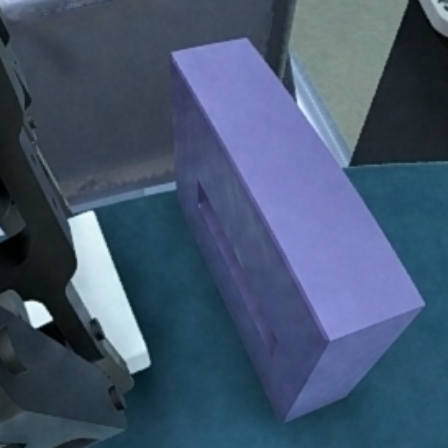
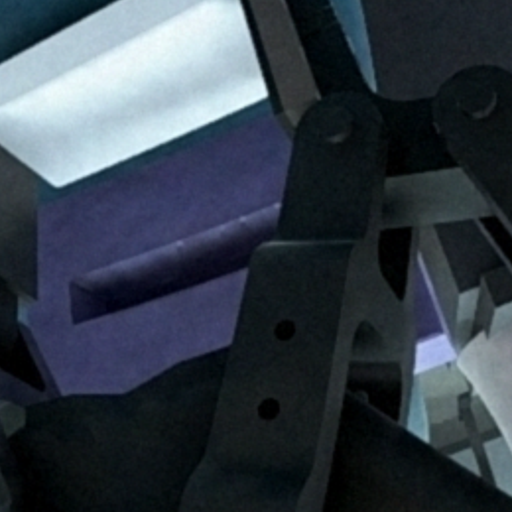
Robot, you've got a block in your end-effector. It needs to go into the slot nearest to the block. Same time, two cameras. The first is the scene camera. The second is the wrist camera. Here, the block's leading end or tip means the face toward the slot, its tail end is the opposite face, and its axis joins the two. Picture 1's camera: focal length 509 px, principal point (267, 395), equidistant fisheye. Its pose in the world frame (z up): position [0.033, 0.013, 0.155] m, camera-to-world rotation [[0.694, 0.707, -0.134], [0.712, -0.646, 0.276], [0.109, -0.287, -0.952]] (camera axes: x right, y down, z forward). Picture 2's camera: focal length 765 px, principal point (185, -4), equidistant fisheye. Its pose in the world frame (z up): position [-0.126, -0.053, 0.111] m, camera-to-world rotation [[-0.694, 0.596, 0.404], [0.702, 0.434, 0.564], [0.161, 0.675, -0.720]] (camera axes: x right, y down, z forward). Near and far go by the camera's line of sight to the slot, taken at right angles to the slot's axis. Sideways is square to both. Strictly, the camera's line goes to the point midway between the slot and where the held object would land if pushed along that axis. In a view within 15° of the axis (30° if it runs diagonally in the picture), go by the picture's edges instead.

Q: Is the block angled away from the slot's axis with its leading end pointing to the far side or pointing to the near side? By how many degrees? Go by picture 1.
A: 2° to the far side
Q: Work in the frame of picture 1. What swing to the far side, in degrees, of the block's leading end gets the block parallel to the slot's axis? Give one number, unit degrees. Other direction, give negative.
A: -2
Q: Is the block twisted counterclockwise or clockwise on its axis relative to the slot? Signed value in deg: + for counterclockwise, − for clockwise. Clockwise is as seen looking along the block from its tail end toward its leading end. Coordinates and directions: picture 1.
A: 1
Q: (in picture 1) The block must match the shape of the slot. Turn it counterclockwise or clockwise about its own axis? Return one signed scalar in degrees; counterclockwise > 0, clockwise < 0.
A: -1
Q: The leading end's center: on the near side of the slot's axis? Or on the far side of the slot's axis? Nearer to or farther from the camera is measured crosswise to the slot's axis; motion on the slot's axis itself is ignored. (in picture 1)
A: Far side
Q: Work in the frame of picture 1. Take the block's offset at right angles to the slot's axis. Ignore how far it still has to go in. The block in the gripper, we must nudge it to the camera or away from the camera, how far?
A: To the camera, 23 mm.
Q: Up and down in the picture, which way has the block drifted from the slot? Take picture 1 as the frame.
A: Up
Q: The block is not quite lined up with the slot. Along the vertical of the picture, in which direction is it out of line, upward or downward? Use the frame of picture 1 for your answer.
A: Upward
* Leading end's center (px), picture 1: (120, 283)
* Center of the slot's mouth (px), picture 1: (233, 263)
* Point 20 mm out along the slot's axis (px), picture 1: (166, 287)
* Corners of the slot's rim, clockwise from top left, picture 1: (197, 177), (277, 341), (272, 359), (197, 204)
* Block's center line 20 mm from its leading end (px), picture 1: (61, 306)
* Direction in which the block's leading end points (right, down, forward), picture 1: [0.90, -0.37, 0.24]
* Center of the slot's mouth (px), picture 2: (173, 267)
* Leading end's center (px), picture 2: (166, 118)
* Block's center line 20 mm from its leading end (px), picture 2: (118, 68)
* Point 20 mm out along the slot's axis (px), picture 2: (132, 235)
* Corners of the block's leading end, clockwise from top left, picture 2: (52, 145), (281, 41), (297, 85), (56, 190)
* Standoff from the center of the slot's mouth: 31 mm
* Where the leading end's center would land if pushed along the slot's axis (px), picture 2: (224, 182)
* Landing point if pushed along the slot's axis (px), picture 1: (211, 251)
